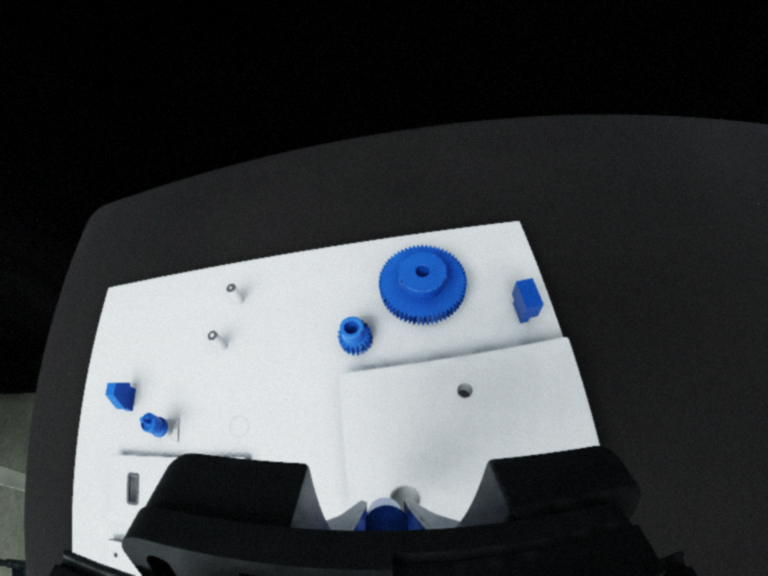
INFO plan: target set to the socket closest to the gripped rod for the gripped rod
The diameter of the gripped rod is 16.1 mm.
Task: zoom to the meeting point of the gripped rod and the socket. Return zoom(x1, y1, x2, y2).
zoom(330, 460, 440, 570)
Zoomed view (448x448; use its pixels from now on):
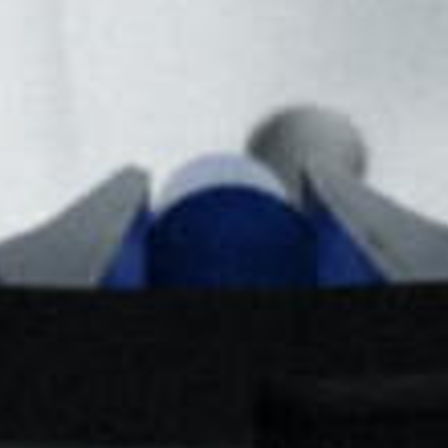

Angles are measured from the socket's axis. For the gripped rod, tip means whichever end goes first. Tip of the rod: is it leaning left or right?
Left.

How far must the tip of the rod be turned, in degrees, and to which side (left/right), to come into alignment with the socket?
6 degrees, right

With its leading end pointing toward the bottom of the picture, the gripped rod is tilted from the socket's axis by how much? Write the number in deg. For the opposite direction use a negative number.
-5

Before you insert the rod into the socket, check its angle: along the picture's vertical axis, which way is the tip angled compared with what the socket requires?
Up

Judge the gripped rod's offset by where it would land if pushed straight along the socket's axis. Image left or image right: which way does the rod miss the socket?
Image left

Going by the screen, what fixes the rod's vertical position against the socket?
Bring it higher

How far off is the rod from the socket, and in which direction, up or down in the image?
7.6 mm down

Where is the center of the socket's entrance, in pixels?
(305, 159)

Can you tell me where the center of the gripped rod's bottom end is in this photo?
(222, 216)

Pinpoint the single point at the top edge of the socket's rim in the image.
(304, 99)

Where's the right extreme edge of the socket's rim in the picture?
(367, 157)

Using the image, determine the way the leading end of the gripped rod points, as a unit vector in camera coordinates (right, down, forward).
[-0.01, 0.46, 0.89]

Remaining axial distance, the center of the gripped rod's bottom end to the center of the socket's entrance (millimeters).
Hard to tell from nearly end-on: about 11 to 34 mm. A look from the side would settle it.

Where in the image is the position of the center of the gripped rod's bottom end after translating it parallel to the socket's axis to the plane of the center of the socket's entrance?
(241, 213)
